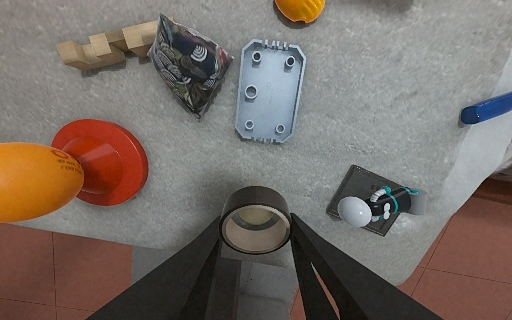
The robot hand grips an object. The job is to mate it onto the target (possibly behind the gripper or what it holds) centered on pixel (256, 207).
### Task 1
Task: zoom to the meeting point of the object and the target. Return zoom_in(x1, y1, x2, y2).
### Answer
zoom_in(220, 160, 320, 260)
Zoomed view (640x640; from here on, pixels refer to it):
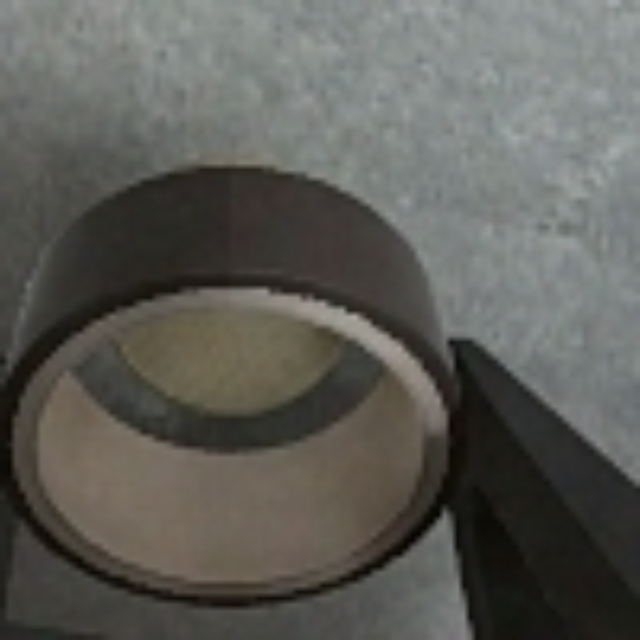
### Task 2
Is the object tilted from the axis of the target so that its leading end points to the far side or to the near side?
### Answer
Near side
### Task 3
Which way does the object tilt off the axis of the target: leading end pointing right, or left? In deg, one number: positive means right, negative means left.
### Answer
1
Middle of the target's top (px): (230, 305)
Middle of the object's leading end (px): (229, 334)
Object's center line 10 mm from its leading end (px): (230, 403)
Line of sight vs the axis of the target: 29°
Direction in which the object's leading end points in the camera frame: [-0.01, -0.42, 0.91]
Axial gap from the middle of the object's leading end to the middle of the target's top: 7.6 mm
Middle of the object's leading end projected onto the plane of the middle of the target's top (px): (228, 302)
